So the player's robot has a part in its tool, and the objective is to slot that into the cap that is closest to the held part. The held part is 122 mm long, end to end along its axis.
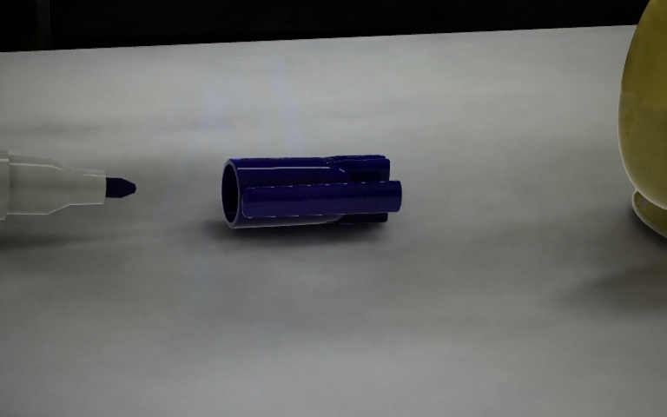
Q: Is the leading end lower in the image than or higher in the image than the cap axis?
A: Higher
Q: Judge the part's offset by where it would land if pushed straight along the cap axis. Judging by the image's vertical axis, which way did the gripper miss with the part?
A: Up
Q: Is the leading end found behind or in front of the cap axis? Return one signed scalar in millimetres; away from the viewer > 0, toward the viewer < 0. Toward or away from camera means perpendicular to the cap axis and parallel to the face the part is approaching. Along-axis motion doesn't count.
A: -1.0
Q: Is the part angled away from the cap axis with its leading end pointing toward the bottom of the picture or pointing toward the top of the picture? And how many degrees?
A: 3.6 degrees down
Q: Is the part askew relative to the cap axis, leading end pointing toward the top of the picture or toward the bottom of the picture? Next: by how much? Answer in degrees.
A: 3.6 degrees down
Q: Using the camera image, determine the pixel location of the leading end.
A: (136,188)
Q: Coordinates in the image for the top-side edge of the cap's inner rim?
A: (228,164)
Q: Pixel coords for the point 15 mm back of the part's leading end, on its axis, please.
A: (68,186)
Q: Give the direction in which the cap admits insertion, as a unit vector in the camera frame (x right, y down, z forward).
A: [0.94, -0.04, 0.35]
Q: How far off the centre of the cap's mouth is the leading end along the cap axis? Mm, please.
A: 21.5 mm
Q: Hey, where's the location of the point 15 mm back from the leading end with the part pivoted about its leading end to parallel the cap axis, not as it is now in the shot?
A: (68,190)
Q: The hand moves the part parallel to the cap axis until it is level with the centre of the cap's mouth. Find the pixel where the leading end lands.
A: (230,185)
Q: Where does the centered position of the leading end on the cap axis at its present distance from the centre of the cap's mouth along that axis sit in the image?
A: (135,196)
